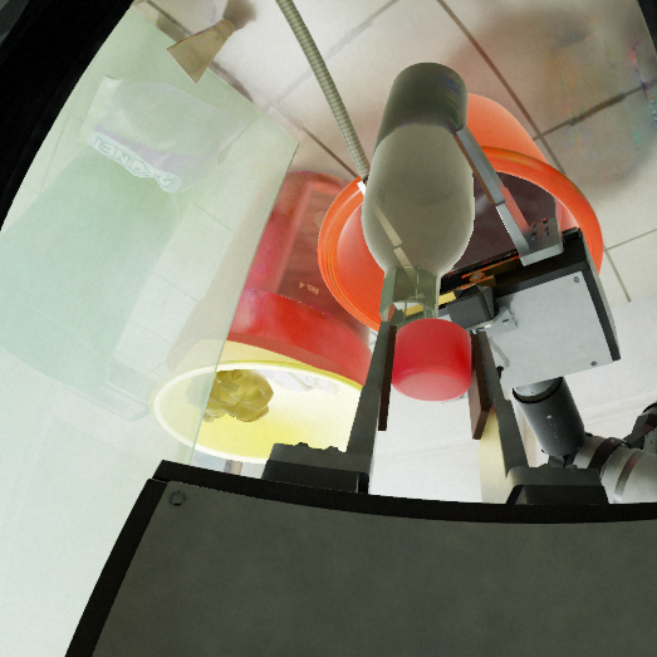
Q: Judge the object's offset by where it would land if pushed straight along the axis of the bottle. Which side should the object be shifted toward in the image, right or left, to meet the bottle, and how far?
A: Left, 11 mm
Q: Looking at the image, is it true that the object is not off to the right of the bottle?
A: No
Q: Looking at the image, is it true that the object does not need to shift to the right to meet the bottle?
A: Yes
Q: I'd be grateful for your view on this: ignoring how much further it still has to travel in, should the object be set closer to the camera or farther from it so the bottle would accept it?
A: farther
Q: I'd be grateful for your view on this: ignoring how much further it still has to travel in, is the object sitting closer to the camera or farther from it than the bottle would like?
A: closer
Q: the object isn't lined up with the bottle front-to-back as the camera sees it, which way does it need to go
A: back, away from the camera
